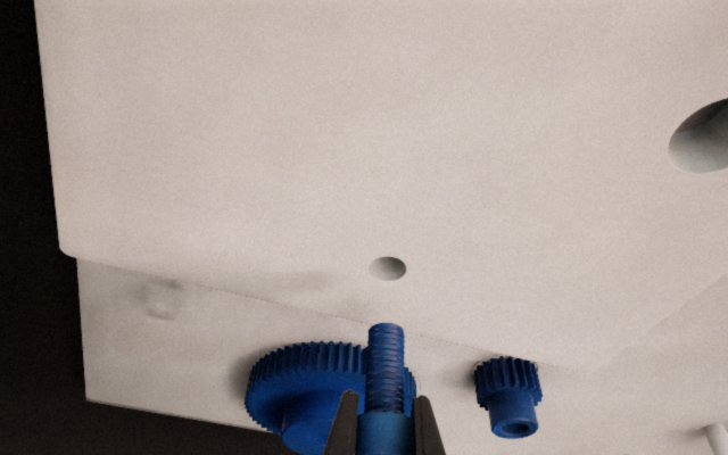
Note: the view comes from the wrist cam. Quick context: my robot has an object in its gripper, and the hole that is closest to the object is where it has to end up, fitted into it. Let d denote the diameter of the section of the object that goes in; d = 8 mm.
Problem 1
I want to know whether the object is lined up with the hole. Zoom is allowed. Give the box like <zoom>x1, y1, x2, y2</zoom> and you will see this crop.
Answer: <zoom>240, 135, 560, 455</zoom>
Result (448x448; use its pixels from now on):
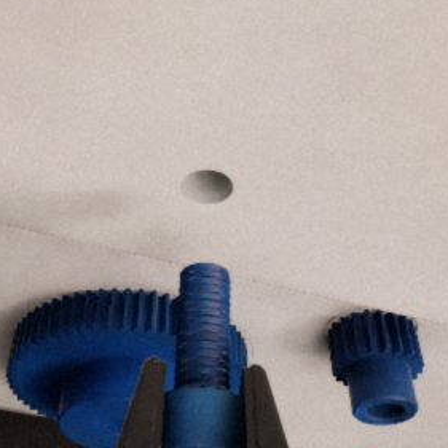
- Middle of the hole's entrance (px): [206, 188]
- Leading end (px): [205, 275]
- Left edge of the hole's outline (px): [179, 187]
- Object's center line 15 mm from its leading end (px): [202, 367]
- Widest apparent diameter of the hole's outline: 52 px
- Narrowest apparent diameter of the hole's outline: 34 px
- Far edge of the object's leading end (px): [205, 288]
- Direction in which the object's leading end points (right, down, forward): [0.05, -0.76, 0.65]
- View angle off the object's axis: 61°
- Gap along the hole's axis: 16.5 mm
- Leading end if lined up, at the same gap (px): [205, 268]

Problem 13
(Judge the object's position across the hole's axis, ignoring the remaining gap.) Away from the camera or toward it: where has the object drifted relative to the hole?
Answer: Away from it

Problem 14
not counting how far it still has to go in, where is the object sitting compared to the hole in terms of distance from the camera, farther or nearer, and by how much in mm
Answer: farther, 1.8 mm

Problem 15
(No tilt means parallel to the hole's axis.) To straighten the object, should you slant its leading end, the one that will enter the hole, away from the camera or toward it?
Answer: away

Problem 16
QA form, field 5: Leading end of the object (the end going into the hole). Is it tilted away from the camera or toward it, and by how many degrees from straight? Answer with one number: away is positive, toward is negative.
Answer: -4°
